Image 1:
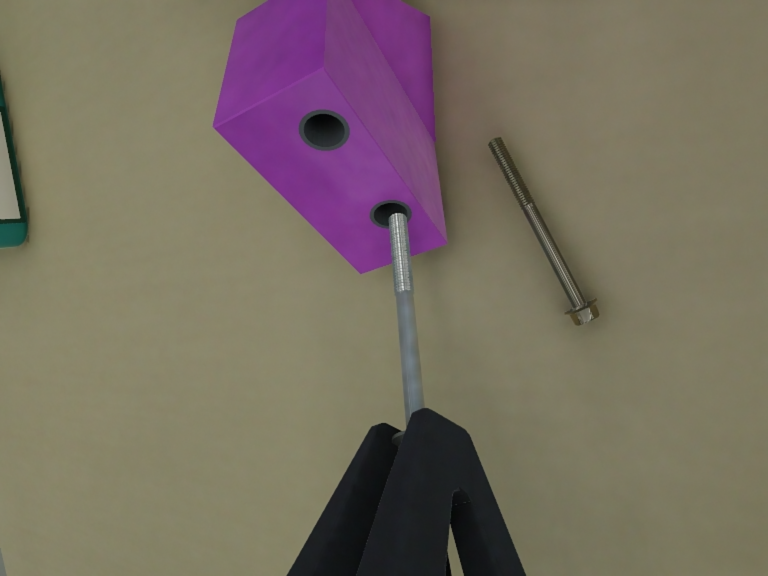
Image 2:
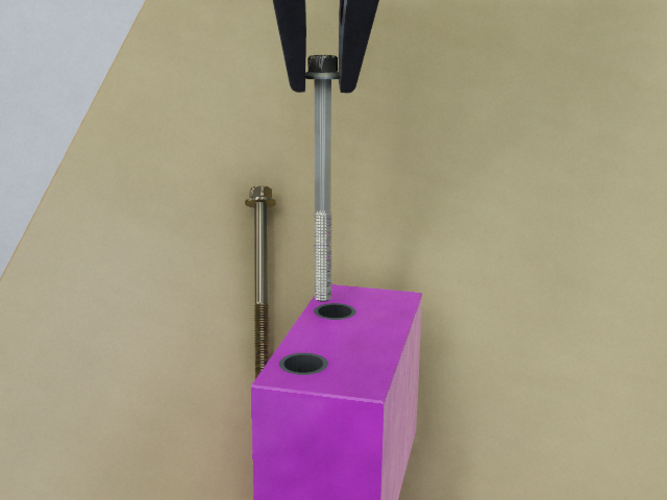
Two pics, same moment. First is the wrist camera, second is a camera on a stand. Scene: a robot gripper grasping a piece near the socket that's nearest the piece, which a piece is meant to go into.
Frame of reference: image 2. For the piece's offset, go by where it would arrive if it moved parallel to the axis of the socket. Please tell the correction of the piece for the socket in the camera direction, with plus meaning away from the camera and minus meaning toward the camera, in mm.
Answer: +1.3 mm
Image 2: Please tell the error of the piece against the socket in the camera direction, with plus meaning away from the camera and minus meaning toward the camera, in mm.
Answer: -1.3 mm
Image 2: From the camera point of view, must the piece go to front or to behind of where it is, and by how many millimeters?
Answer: To behind, 1.3 mm
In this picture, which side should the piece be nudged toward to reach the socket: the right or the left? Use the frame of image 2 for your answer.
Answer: It should be nudged toward the right.
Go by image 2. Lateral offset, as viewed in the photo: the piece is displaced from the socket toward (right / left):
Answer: Left
